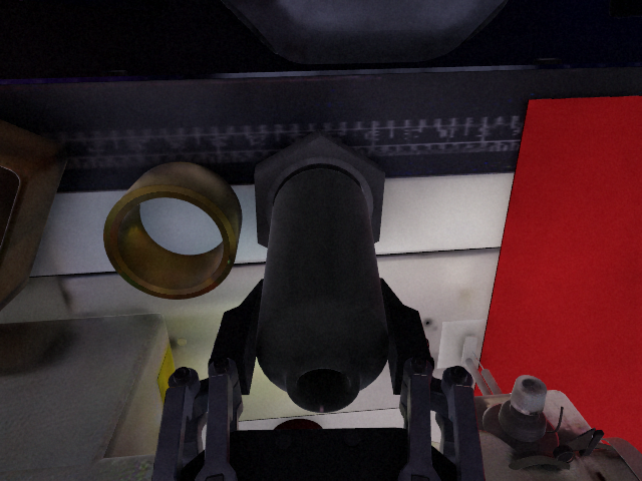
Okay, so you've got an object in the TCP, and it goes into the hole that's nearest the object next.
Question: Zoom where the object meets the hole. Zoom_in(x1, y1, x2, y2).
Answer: zoom_in(100, 80, 490, 470)
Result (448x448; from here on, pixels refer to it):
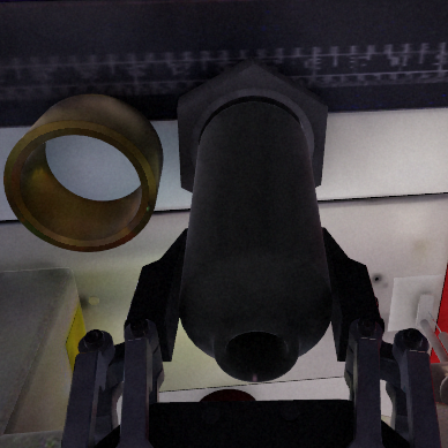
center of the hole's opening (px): (252, 148)
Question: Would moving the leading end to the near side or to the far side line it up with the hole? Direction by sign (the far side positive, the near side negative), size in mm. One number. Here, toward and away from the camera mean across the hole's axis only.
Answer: 0
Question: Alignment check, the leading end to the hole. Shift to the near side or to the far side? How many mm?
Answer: 0 mm
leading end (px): (253, 151)
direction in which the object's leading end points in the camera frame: [-0.01, -0.50, 0.87]
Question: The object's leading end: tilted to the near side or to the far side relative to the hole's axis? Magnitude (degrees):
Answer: 3° to the near side
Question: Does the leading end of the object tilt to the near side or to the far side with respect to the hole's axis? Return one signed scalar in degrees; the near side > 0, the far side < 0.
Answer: 3
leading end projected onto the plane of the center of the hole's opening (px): (253, 149)
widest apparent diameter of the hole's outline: 109 px
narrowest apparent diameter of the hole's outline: 100 px
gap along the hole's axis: 4 mm
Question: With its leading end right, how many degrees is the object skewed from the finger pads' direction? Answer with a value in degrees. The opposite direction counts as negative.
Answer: -1
